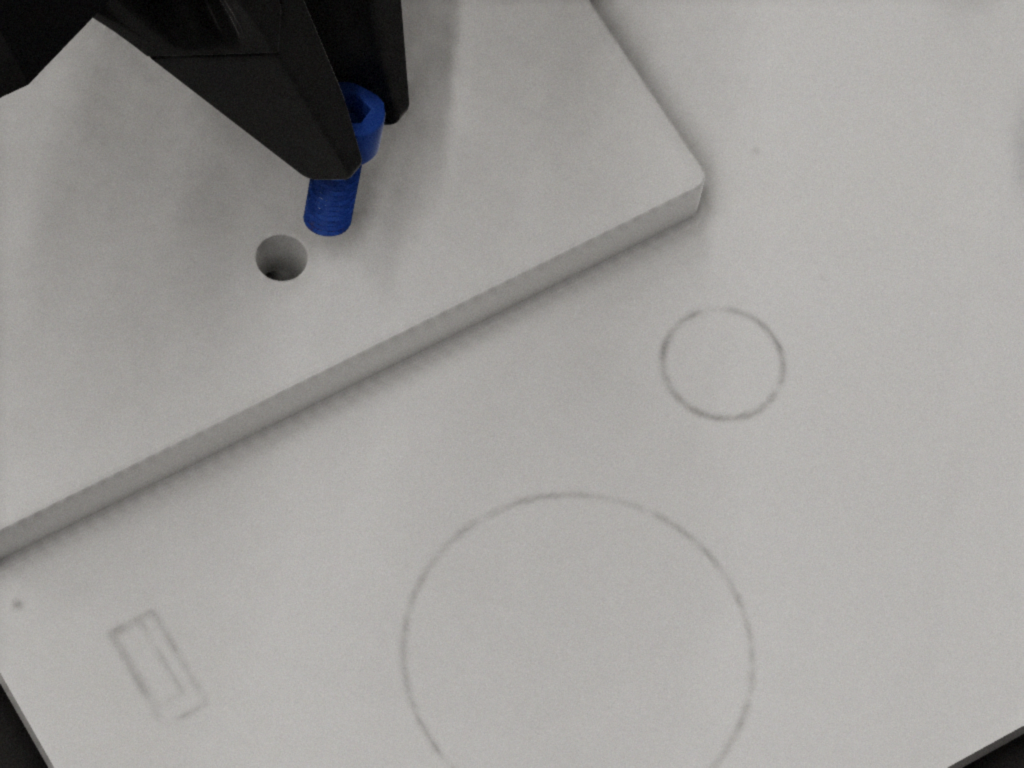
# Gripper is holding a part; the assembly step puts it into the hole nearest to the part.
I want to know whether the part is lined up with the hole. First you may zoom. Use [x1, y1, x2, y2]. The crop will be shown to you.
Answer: [240, 120, 450, 330]
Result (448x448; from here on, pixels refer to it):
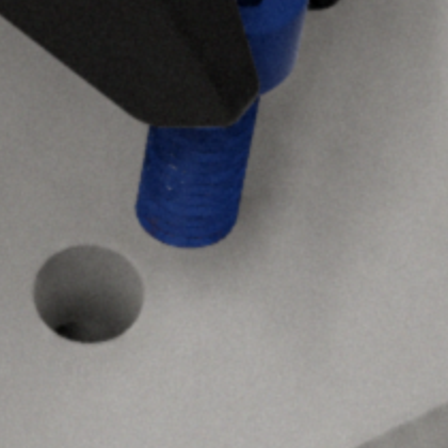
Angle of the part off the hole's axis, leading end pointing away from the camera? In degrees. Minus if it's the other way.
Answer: -15.0
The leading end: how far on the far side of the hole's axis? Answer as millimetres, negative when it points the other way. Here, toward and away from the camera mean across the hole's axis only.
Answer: 2.8
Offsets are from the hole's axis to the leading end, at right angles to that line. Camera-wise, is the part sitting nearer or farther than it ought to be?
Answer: farther
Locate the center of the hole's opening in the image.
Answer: [88, 292]
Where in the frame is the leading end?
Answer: [185, 214]
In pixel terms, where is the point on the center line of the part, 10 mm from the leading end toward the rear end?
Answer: [201, 132]
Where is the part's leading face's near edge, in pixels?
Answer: [183, 252]
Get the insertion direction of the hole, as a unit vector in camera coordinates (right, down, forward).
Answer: [-0.08, 0.43, 0.90]
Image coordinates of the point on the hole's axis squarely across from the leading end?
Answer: [93, 237]
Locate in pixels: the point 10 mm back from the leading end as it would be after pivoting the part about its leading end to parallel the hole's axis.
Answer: [191, 157]
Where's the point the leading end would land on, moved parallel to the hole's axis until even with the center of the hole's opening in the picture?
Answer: [180, 270]
